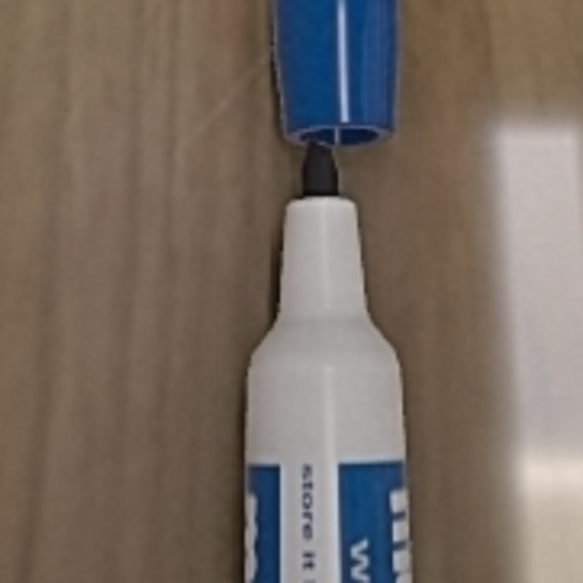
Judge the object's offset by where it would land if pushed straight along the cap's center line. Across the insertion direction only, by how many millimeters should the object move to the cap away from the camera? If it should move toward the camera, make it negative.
+5.7 mm

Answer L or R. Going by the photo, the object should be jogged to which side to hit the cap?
R

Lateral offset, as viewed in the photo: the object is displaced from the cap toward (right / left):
Left

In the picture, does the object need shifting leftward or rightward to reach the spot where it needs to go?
It needs shifting rightward.
